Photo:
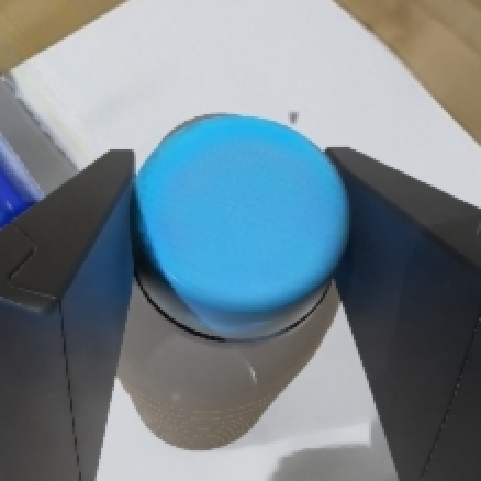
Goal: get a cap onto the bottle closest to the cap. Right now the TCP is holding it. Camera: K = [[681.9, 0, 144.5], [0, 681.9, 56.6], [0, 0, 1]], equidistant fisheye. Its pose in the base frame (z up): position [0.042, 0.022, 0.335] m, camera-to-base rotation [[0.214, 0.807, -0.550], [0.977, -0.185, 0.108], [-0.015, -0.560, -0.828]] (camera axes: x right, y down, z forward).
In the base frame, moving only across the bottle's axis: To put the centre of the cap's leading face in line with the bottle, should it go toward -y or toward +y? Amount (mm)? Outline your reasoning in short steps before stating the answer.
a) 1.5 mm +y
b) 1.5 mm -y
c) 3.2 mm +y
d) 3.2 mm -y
Move to the right ≈ -4.3 mm, along [0.49, 0.87, 0.00]
Move further from the camera ≈ 14.1 mm, along [-0.87, 0.49, 0.00]
y: -4.3 × 0.87 + 14.1 × 0.49 = 3.2 mm
Final answer: c

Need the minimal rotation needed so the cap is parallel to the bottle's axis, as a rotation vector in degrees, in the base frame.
[2, 7, 0]

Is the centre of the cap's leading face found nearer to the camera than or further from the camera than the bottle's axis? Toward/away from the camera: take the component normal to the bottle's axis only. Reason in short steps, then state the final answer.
Leading end at [231, 252], bottle at [224, 178]
Gap along the axis ≈ 4.7 mm
Pushed straight on, it lands at [228, 261]
Its miss has a component of 79.0 px nearer to the camera
Scale that way ≈ 5.59 px/mm
Offset = 79.0 / 5.59 = 14.1 mm
Final answer: Nearer

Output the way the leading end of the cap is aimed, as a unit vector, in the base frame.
[0.12, -0.04, -0.99]

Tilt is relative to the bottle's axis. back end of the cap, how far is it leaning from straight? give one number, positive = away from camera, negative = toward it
+7°

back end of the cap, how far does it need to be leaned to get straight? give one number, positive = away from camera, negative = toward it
-7°

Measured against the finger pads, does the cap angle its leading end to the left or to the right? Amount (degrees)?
Left, 1°

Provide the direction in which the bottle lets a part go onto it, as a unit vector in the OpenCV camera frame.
[0.01, 0.56, 0.83]

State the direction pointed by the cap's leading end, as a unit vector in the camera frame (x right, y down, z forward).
[0.00, 0.66, 0.75]

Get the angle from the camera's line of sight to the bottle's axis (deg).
24°

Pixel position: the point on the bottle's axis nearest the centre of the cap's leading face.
[226, 166]

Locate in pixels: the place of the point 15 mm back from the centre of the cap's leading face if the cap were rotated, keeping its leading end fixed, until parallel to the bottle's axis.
[242, 218]
